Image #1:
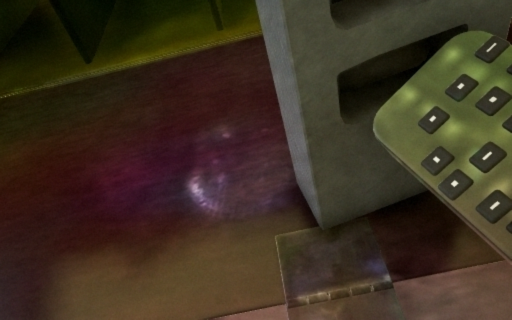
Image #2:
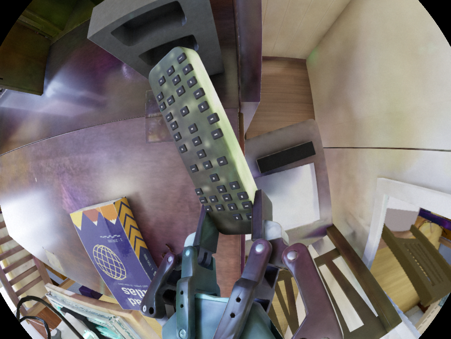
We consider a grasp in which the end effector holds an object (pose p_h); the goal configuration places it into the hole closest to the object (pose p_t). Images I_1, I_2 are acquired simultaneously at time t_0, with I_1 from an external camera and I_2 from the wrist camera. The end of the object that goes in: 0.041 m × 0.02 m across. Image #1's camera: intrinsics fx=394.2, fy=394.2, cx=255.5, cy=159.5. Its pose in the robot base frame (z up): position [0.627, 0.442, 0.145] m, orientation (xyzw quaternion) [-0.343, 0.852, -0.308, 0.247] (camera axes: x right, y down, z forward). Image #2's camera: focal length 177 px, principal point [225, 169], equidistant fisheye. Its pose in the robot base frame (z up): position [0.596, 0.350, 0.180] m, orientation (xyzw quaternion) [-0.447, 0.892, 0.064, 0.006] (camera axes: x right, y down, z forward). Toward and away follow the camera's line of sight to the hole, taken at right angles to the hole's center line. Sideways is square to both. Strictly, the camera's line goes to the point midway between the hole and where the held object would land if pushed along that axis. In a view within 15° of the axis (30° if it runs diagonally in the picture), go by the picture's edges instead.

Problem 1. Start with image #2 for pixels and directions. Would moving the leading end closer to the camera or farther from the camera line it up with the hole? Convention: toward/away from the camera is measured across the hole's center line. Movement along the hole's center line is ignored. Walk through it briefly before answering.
Image #2: leading end at [169, 60], hole at [169, 51]
Image #1: leading end at [419, 88], hole at [402, 78]
Let g be the gap along the axis, d the offset away from image #2's camera, and s the offset to the right in image #2
s ≈ -0.8 mm
In image #2 it looks 6.8 mm out along the axis: 0.81 g + 0.58 d = 6.8
In image #1 it looks -1.3 mm across the axis (down is positive): 0.81 d - 0.59 s = -1.3
Solving: g = 10.0 mm, d = -2.2 mm
Final answer: Farther
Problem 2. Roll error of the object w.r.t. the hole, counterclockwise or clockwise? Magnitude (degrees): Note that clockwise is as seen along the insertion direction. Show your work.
Across its leading end, its midline runs from [156, 72] to [184, 46]
Matched to the hole, that would run from [150, 71] to [190, 49]
So it's rolled about 28° counterclockwise
Final answer: Counterclockwise, 28°
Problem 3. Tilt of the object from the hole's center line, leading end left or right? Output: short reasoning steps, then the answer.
Leading end at [169, 60]
50 mm back along its center line: [194, 117]
If it were straight, that would be at [179, 121]
The difference has a component of 15.5 px right
At about 1.44 px/mm, that's 15.5 / 1.44 = 10.8 mm
Its tail end leans asin(10.8 / 50) = 12° that way, so its leading end points left
Final answer: Left
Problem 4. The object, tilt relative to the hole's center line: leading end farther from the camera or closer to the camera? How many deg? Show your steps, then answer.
If it were straight, the object would be seen about 57° from end-on
It's seen about 61° from end-on
Its tail end leans 61 - 57 = 4° farther from the camera, so its leading end points closer to the camera
Final answer: Closer, 4°
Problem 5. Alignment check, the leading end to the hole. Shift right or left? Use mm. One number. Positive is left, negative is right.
-0.8
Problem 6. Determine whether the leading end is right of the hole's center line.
No
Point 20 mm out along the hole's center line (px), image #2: [172, 72]
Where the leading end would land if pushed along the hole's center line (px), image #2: [168, 50]
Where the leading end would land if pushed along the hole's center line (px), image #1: [401, 72]
